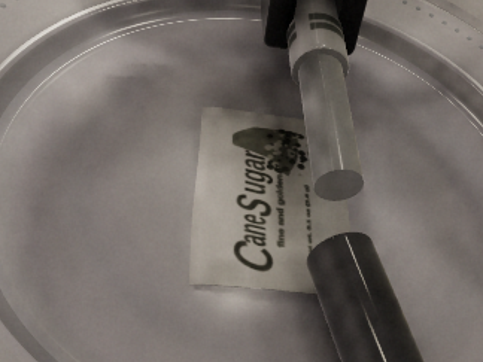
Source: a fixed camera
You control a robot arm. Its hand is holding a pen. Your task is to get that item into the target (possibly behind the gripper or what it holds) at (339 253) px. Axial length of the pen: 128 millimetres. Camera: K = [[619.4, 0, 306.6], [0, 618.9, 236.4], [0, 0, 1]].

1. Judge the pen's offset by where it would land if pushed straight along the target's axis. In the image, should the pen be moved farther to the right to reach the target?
No
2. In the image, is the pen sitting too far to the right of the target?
Yes
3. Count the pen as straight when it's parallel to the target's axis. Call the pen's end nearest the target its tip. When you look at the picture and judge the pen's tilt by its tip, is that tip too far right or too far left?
The tip is too far left.
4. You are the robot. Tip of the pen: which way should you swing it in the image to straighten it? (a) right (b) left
a
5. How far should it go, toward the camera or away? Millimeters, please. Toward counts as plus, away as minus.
-3.9 mm
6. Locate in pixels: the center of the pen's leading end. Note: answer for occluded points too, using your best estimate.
(338, 185)
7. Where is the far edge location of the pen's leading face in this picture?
(344, 200)
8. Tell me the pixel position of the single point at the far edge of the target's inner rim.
(346, 269)
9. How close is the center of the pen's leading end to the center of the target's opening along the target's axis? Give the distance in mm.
13.5 mm
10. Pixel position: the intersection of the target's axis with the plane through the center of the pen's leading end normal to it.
(320, 205)
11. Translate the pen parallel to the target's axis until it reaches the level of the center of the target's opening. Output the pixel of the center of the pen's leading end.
(359, 234)
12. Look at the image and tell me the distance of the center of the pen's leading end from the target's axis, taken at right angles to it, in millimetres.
6.6 mm
